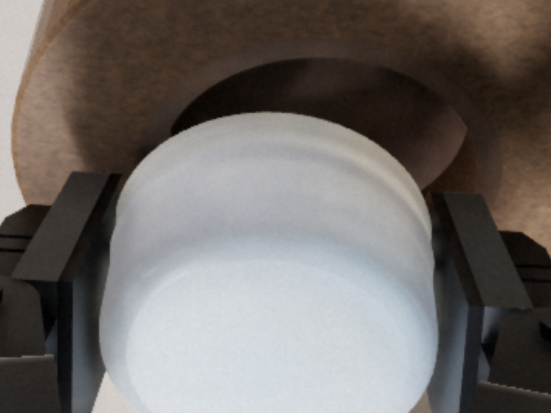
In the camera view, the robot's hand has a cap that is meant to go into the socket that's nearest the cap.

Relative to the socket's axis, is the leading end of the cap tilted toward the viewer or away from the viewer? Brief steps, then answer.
Leading end at (271, 239)
20 mm back along its center line: (266, 356)
If it were straight, that would be at (267, 371)
The difference has a component of 13.6 px toward the viewer
At about 5.11 px/mm, that's 13.6 / 5.11 = 2.7 mm
Its rear end leans asin(2.7 / 20) = 8° that way, so its leading end points away from the viewer
Answer: away
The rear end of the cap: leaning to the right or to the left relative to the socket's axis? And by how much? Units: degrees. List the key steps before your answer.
Leading end at (271, 239)
20 mm back along its center line: (266, 356)
If it were straight, that would be at (267, 371)
The difference has a component of 0.9 px to the left
At about 8.63 px/mm, that's 0.9 / 8.63 = 0.1 mm
Its rear end leans asin(0.1 / 20) = 0° that way
Answer: 0°
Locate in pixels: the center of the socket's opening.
(318, 177)
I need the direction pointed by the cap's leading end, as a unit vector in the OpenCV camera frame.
[0.05, -0.54, 0.84]
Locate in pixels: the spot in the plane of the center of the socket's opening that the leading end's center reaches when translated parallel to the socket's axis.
(273, 173)
